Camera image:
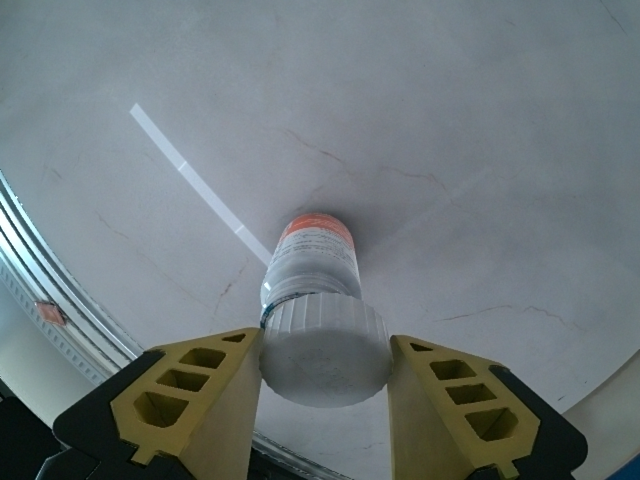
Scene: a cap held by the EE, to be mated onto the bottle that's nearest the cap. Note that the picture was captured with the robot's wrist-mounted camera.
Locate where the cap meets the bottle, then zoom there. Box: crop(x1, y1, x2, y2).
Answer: crop(190, 200, 460, 470)
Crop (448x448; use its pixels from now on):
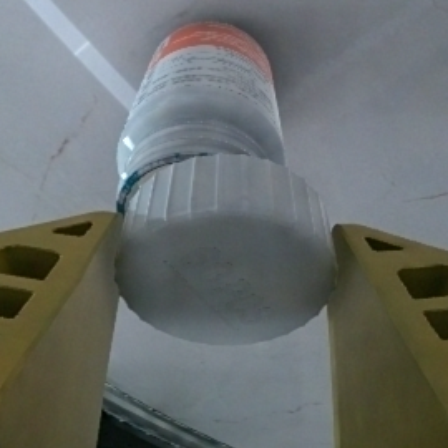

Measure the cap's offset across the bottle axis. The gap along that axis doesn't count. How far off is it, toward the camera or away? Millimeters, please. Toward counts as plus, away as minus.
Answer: +3.0 mm

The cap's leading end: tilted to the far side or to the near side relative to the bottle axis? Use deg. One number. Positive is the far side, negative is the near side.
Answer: -2

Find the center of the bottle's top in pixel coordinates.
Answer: [195, 220]

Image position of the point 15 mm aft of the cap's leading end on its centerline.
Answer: [225, 290]

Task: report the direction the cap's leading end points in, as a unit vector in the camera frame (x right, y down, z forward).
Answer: [0.03, -0.43, 0.90]

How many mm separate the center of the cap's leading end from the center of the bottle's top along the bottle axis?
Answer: 6.9 mm

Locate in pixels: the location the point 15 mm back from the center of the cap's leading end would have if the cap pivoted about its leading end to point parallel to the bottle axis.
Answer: [225, 288]
